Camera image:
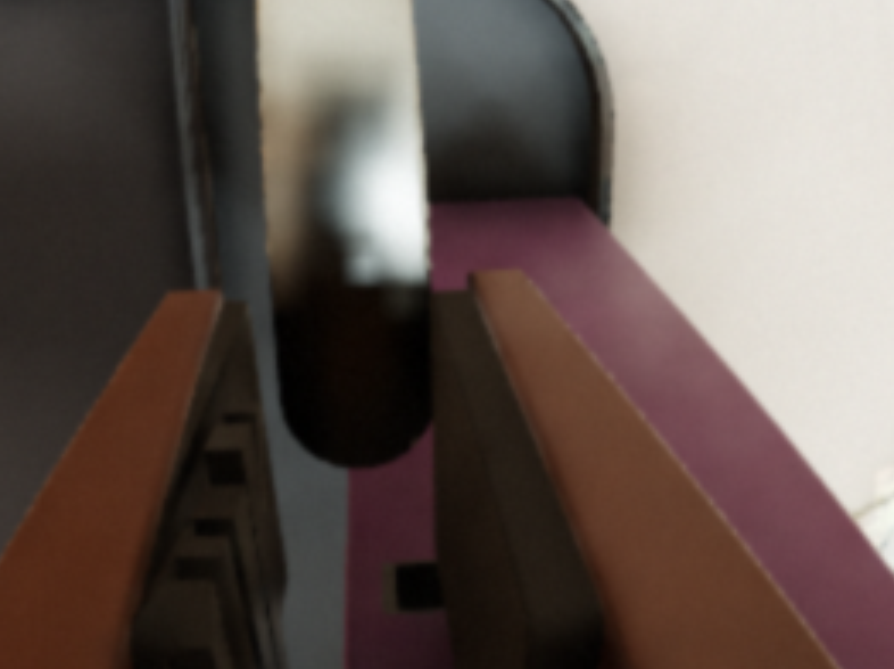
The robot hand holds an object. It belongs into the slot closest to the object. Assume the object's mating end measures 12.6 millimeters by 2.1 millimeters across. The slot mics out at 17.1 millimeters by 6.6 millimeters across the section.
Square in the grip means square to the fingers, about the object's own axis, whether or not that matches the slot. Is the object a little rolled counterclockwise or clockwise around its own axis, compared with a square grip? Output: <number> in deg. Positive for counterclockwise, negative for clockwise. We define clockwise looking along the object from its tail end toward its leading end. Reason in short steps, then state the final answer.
Across its leading end, its midline runs from [312, 466] to [412, 460]
Square in the fingers, that would run from [312, 467] to [412, 460]
So it's rolled about 0°
Answer: 0
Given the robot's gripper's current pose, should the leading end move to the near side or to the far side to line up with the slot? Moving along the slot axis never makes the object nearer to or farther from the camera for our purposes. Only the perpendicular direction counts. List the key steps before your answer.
Leading end at [362, 464], slot at [488, 580]
Gap along the axis ≈ 13.9 mm
Pushed straight in, it lands at [371, 589]
Its miss has a component of 5.2 px to the near side
Scale that way ≈ 7.16 px/mm
Offset = 5.2 / 7.16 = 0.7 mm
Answer: Far side
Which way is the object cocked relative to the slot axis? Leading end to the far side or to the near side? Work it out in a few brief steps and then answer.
If it were straight, the object would be seen about 57° from end-on
It's seen about 69° from end-on
Its tail end leans 69 - 57 = 12° to the far side, so its leading end points to the near side
Answer: Near side
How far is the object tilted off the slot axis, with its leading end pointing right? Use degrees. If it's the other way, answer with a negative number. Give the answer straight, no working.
1
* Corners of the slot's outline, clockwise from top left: [394, 564], [572, 550], [587, 595], [396, 611]
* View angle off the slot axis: 49 degrees
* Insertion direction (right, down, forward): [0.06, 0.92, 0.38]
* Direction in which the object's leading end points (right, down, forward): [0.06, 0.98, 0.18]
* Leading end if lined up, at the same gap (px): [492, 455]
